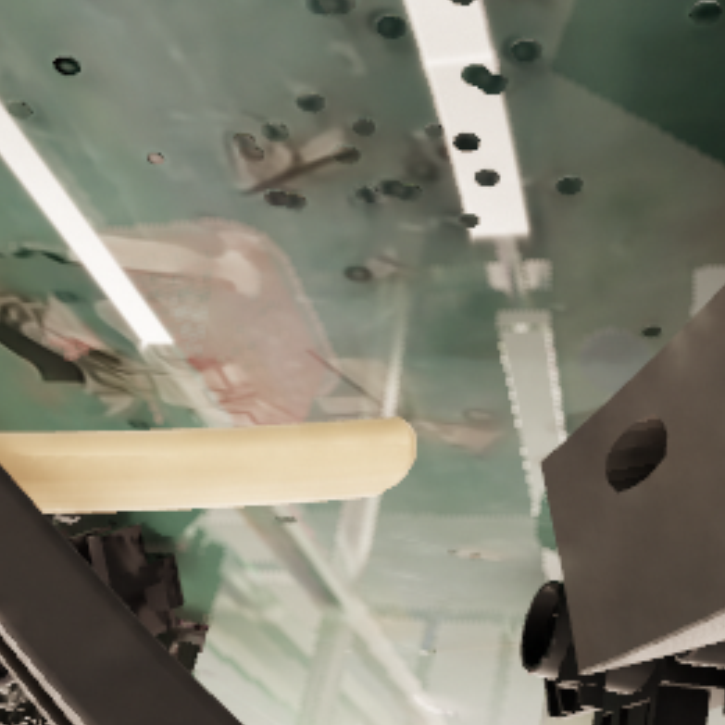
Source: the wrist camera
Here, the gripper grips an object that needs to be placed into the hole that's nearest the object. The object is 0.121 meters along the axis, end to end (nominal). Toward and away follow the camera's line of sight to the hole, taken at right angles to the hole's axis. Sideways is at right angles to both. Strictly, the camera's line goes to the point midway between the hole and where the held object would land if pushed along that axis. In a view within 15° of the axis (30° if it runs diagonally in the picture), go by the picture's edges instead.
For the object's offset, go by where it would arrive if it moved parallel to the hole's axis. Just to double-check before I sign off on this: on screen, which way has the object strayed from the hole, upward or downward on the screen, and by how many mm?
Upward, 3 mm

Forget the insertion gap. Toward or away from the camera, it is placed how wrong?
Too much toward the camera

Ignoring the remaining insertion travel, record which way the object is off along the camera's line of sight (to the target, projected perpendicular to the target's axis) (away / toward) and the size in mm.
Toward, 2 mm
